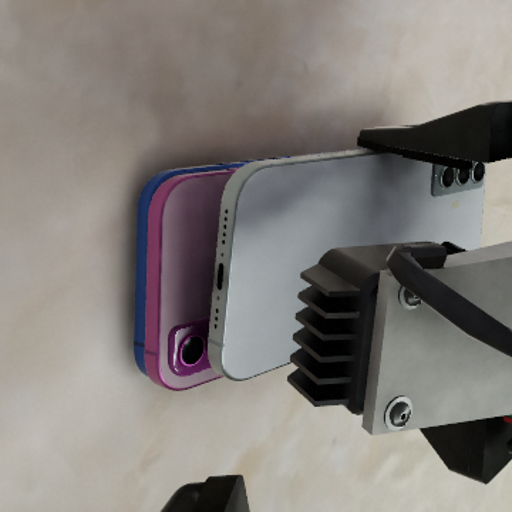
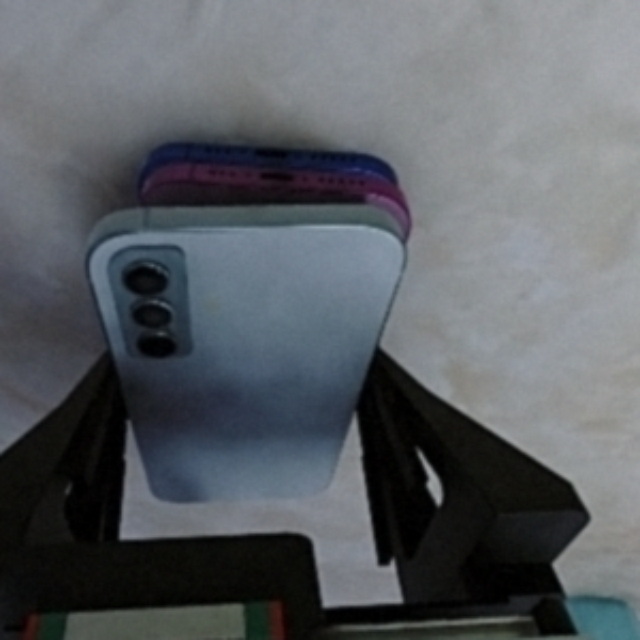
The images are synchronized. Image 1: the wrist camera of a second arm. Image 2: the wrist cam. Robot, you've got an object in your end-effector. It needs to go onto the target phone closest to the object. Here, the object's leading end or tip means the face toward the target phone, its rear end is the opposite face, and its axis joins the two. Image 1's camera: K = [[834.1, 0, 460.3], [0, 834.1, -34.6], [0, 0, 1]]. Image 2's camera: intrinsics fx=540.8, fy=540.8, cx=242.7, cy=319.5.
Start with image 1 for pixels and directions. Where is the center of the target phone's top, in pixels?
[319, 251]
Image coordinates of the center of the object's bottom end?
[364, 237]
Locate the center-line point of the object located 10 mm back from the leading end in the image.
[382, 243]
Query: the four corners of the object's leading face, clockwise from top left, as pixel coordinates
[222, 164], [475, 136], [464, 289], [201, 384]
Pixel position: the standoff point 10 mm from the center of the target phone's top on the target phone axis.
[337, 253]
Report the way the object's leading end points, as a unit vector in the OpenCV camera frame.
[-0.81, -0.02, 0.59]
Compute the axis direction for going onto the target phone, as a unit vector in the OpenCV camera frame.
[-0.80, 0.11, 0.59]
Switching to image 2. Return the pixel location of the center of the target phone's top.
[261, 360]
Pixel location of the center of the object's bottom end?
[242, 389]
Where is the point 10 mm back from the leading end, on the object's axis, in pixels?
[243, 417]
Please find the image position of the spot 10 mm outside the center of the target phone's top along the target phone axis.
[259, 384]
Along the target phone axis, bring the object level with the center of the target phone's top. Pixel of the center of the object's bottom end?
[246, 345]
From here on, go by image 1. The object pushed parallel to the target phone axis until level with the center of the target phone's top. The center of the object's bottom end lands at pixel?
[333, 234]
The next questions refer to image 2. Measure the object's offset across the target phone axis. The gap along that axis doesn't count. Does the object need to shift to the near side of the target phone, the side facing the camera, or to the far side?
far
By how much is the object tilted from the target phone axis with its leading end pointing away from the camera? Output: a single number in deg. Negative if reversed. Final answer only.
1
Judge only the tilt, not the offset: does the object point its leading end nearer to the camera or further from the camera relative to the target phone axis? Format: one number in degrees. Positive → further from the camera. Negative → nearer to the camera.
1
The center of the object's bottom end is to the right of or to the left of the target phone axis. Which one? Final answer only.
Left
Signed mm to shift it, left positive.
-6 mm
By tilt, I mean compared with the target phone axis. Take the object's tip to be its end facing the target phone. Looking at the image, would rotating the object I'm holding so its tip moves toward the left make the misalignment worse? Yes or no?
Yes
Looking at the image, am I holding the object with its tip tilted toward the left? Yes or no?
Yes
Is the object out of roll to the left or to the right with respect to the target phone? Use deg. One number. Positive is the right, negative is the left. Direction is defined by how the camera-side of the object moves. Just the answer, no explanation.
0
